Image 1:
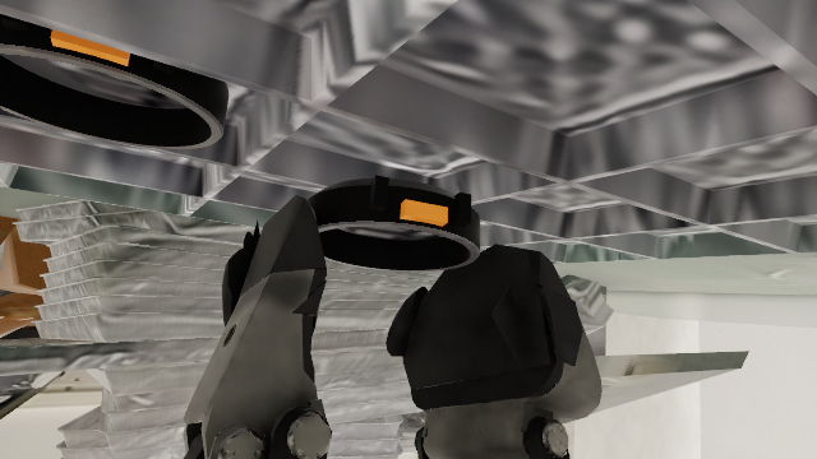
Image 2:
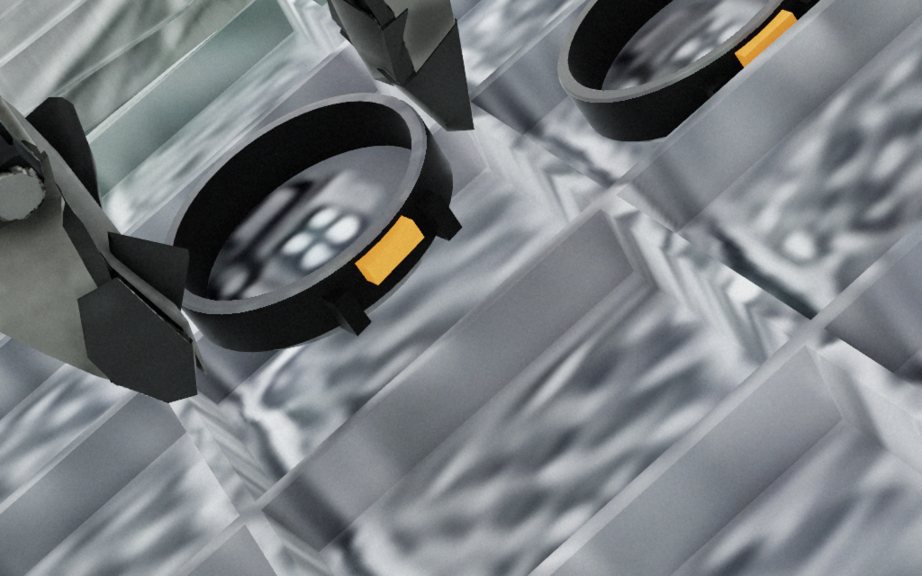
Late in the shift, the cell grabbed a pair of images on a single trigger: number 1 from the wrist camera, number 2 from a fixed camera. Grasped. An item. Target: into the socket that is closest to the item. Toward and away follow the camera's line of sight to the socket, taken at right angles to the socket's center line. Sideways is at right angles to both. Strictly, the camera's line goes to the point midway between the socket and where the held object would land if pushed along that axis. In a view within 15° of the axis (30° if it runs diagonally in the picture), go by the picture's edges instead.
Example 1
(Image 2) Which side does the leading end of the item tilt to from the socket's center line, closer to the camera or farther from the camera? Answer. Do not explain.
Farther
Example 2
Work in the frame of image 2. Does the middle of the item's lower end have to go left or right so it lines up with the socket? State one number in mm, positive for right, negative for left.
0.2
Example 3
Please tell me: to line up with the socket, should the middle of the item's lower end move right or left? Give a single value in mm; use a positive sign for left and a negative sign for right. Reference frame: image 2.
-0.2
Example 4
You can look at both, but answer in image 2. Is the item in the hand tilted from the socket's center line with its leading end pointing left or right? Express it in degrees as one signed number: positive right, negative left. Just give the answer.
-4
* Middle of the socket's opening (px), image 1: (395, 175)
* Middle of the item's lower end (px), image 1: (392, 209)
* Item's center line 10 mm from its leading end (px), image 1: (390, 244)
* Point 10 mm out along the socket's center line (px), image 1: (392, 210)
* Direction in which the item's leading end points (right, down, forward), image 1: [0.06, -0.95, 0.30]
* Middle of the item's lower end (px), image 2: (328, 250)
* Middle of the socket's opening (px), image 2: (365, 291)
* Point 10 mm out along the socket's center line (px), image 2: (328, 248)
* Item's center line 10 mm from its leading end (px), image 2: (296, 206)
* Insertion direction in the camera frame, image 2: [0.56, 0.68, 0.48]
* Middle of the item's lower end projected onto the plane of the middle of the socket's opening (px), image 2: (363, 291)
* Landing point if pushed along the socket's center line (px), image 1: (395, 175)
